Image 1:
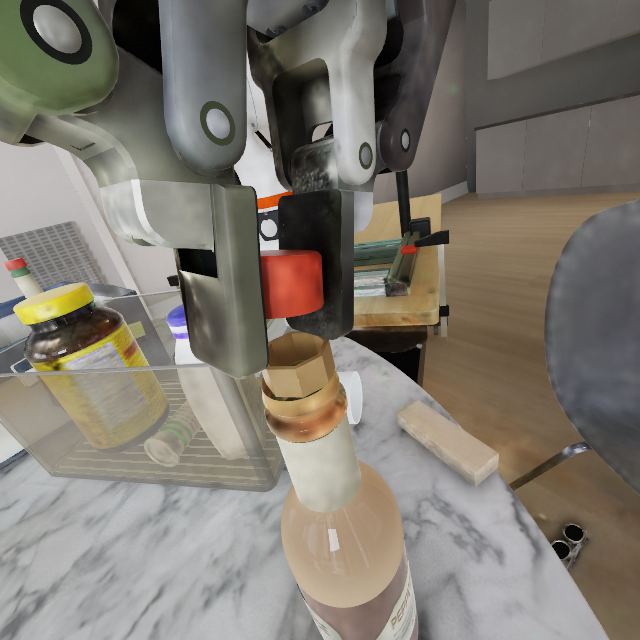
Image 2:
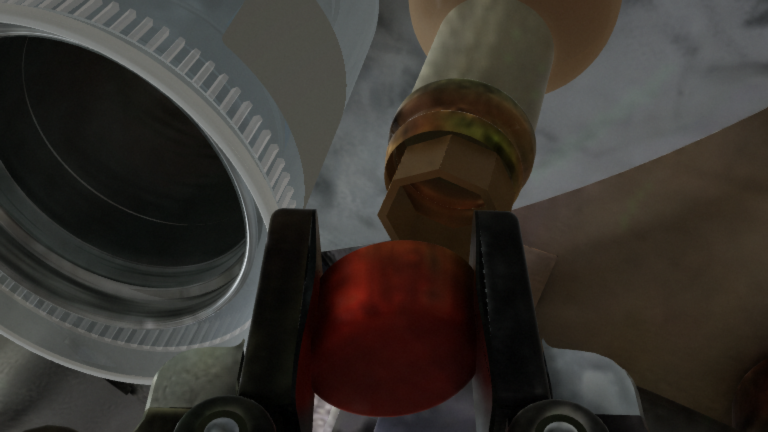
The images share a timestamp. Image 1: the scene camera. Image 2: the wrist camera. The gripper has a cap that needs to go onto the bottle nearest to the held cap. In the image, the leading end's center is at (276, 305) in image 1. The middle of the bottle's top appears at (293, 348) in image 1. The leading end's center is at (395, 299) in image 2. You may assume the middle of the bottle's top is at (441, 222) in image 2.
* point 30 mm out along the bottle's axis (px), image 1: (263, 246)
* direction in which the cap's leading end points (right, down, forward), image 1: [0.02, 0.96, 0.27]
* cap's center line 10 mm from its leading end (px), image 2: (396, 349)
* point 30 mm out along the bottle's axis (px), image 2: (395, 357)
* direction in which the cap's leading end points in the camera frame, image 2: [-0.01, -0.64, 0.77]
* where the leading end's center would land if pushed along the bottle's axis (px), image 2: (418, 233)
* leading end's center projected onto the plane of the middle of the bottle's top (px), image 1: (291, 357)
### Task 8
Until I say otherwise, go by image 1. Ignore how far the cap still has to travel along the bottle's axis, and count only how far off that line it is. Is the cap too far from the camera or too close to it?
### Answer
Too close to the camera, by 4.7 mm.
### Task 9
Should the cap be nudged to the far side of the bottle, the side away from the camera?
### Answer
Yes
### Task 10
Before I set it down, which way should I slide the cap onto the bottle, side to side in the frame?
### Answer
Right
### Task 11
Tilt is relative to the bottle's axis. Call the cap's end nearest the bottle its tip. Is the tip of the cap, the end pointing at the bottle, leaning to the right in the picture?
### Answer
No
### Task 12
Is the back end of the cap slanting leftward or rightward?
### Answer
It slants rightward.
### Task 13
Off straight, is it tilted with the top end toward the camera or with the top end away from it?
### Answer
Top away
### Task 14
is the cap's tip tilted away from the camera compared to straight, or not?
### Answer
no
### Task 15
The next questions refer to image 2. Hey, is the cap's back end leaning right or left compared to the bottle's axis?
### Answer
right
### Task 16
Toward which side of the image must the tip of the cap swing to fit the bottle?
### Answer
Right
